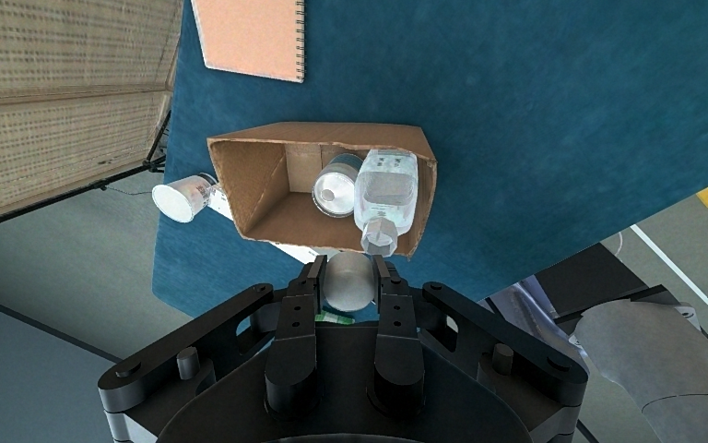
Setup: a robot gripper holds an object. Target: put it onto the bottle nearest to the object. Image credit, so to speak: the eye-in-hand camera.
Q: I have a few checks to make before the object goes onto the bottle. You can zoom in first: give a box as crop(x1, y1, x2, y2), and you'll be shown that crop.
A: crop(280, 190, 410, 320)
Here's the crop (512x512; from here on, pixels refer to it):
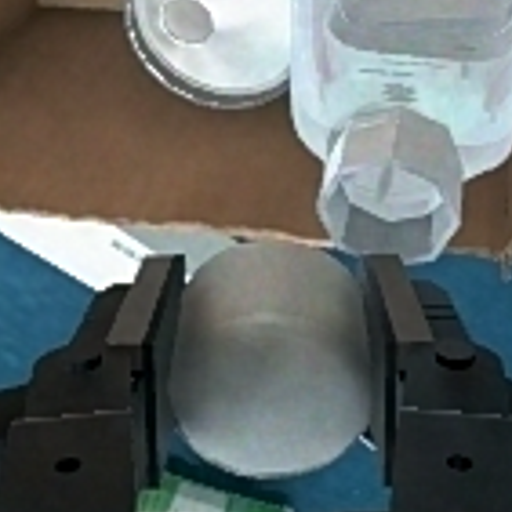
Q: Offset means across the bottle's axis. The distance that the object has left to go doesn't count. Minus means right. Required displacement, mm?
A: -15.3 mm
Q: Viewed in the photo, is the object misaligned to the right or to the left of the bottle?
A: Left
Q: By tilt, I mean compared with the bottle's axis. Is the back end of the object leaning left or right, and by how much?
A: Right, 11°
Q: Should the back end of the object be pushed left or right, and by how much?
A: Left, 11°
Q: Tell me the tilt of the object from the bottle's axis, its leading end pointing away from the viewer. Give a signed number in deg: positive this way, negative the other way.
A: 10
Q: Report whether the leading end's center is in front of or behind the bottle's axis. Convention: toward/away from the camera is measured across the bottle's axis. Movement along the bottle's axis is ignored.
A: Behind
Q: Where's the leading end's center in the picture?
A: x=272, y=318
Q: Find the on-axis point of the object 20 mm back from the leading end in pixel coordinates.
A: x=271, y=401
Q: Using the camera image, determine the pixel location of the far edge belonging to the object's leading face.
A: x=259, y=390
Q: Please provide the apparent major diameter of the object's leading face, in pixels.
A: 189 px
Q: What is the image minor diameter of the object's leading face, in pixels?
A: 152 px
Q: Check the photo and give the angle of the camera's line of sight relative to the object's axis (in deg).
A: 38 degrees
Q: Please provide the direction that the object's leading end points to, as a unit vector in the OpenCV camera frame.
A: [-0.01, -0.43, 0.90]
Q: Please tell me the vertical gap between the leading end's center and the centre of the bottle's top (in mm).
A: 23.1 mm
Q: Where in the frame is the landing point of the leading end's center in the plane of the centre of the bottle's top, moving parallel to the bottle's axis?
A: x=299, y=231
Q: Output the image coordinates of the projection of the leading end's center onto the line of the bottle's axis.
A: x=370, y=305
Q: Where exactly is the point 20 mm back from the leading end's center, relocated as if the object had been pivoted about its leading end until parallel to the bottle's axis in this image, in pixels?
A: x=243, y=413
